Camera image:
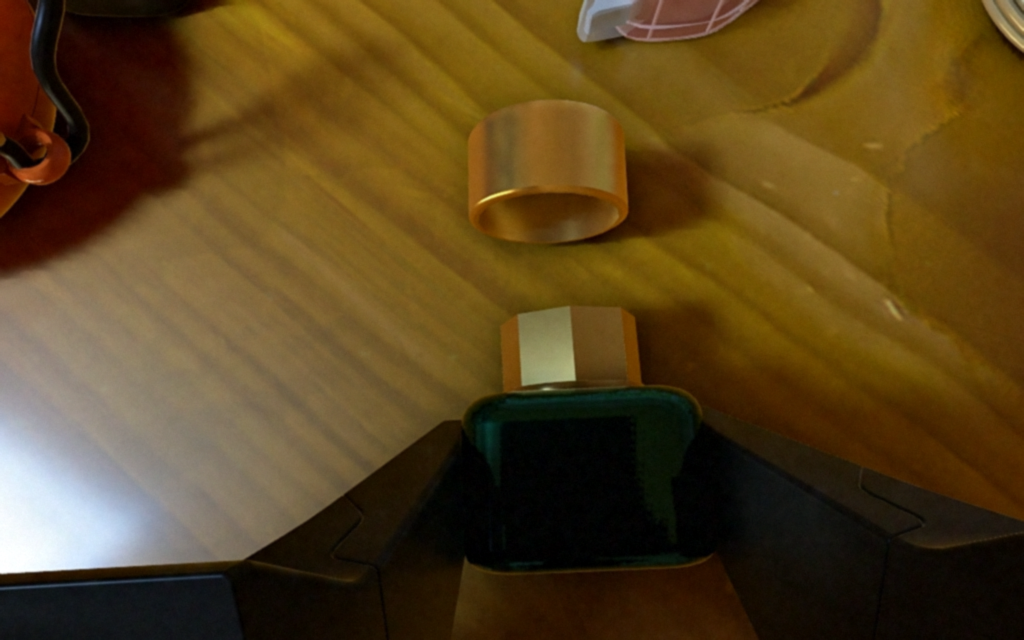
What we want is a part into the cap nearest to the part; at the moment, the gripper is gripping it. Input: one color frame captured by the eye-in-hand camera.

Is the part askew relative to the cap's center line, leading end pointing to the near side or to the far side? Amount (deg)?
3° to the far side

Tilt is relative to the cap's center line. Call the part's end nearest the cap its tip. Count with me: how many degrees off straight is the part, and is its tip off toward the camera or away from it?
3 degrees, away from the camera.

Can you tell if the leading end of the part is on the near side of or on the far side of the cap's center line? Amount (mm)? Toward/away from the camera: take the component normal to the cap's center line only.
2.9 mm to the far side

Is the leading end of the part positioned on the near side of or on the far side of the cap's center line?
far side

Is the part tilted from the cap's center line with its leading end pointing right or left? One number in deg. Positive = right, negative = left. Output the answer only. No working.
-2

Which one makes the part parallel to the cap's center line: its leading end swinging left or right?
right

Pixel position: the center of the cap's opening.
(547, 220)

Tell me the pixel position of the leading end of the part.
(567, 319)

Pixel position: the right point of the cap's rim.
(619, 216)

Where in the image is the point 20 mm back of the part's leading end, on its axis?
(574, 425)

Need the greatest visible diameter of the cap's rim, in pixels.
140

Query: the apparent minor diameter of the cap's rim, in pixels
49

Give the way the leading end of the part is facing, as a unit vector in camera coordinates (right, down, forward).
[-0.04, -0.97, 0.24]

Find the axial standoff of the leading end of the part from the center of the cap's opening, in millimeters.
19.1

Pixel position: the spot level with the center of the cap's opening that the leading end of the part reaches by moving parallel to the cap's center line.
(563, 224)

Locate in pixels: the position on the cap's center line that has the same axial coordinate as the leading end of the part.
(551, 317)

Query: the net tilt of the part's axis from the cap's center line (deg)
3
